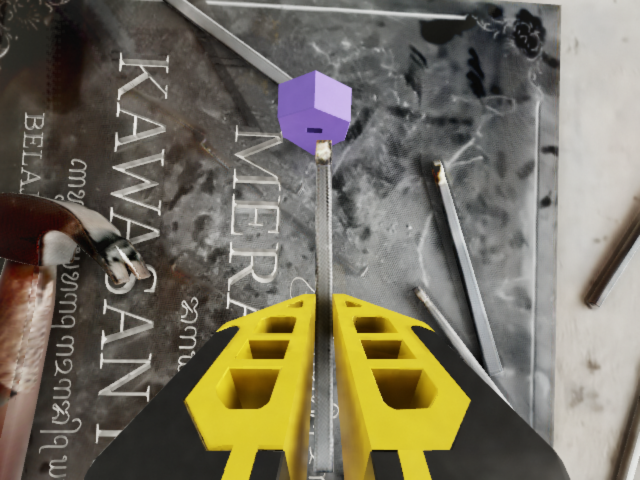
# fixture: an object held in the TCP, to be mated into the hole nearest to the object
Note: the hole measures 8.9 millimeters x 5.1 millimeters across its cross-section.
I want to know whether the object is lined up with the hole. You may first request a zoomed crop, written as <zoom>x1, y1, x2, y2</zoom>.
<zoom>210, 0, 450, 240</zoom>
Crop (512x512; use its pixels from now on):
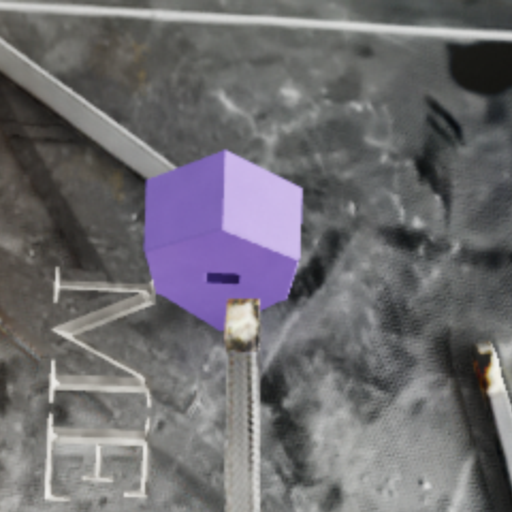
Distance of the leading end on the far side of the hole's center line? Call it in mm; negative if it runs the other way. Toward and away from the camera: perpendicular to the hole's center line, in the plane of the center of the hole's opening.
-23.2
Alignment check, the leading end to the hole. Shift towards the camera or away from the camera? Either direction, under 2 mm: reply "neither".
Away
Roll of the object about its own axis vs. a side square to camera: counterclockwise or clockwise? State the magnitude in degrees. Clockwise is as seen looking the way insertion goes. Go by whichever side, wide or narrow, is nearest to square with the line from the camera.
Hard to tell from this view: probably between 26 degrees clockwise and 3 degrees counterclockwise. A closer look or another angle would help.
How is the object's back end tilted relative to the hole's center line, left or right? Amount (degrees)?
2 degrees right
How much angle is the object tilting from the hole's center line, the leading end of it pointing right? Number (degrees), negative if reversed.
-2
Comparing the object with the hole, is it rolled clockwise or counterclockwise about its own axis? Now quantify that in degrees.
Unclear from this view: probably between 16 degrees clockwise and 12 degrees counterclockwise. A closer look or another angle would help.
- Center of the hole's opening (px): (222, 278)
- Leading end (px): (243, 299)
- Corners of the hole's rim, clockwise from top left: (203, 272), (240, 274), (239, 284), (204, 282)
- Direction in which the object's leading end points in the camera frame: [0.00, -1.00, 0.04]
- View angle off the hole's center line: 63 degrees
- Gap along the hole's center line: 15.6 mm
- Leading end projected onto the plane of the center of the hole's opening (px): (245, 222)
